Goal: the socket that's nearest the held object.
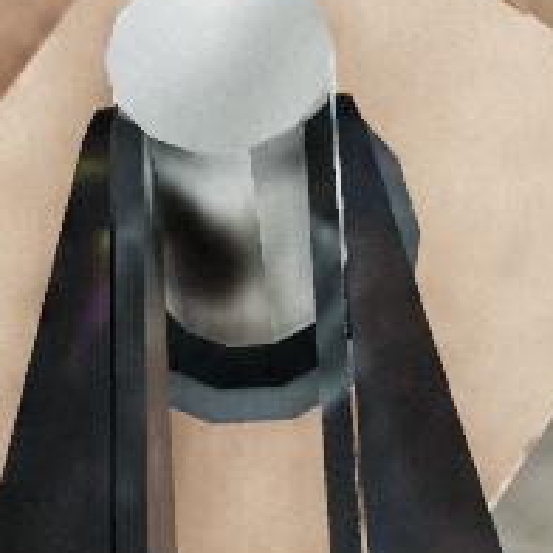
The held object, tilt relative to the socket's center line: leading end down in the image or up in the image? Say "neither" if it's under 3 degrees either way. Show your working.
Leading end at (248, 255)
10 mm back along its center line: (232, 146)
If it were straight, that would be at (248, 231)
The difference has a component of 86.9 px up in the image
At about 23.92 px/mm, that's 86.9 / 23.92 = 3.6 mm
Its back end leans asin(3.6 / 10) = 21° that way, so its leading end points down in the image
Final answer: Down

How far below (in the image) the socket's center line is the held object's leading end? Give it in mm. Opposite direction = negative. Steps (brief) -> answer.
Leading end at (248, 255), socket at (243, 243)
Gap along the axis ≈ 16.9 mm
Pushed straight in, it lands at (248, 286)
Its miss has a component of 43.2 px down in the image
Scale that way ≈ 19.59 px/mm
Offset = 43.2 / 19.59 = 2.2 mm
Final answer: +2.2

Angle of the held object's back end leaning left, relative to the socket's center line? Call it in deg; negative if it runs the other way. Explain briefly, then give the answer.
Leading end at (248, 255)
10 mm back along its center line: (232, 146)
If it were straight, that would be at (248, 231)
The difference has a component of 17.0 px left
At about 23.77 px/mm, that's 17.0 / 23.77 = 0.7 mm
Its back end leans asin(0.7 / 10) = 4° that way, so its leading end points right
Final answer: +4

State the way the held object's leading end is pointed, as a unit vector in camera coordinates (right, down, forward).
[0.02, 0.62, 0.79]

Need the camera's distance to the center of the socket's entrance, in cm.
13.7 cm

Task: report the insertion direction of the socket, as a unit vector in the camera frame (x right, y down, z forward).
[-0.06, 0.29, 0.96]
